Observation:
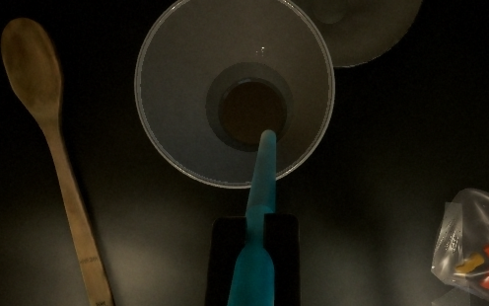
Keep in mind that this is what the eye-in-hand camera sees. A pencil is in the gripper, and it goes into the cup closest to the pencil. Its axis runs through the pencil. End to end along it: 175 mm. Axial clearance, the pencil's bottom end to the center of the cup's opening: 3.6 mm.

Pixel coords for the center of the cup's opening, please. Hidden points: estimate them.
(233, 88)
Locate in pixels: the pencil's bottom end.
(268, 136)
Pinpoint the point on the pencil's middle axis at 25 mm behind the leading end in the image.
(267, 147)
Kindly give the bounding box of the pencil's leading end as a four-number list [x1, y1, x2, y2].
[261, 129, 276, 144]
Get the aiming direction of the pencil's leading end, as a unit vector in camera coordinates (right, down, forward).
[0.03, -0.30, 0.95]
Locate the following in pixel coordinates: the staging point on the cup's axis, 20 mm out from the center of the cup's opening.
(229, 83)
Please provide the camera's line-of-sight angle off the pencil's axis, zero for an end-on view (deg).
10
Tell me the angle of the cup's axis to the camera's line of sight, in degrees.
8
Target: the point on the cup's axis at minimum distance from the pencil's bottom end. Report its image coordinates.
(233, 87)
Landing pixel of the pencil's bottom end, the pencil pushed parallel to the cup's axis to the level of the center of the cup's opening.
(268, 137)
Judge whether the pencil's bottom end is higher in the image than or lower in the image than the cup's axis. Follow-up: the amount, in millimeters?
23.4 mm lower
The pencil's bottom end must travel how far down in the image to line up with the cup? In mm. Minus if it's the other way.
-23.4
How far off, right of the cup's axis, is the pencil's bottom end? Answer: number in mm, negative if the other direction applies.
17.0
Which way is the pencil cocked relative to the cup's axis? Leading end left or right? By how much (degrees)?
0°
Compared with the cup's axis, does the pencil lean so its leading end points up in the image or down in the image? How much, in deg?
10° up
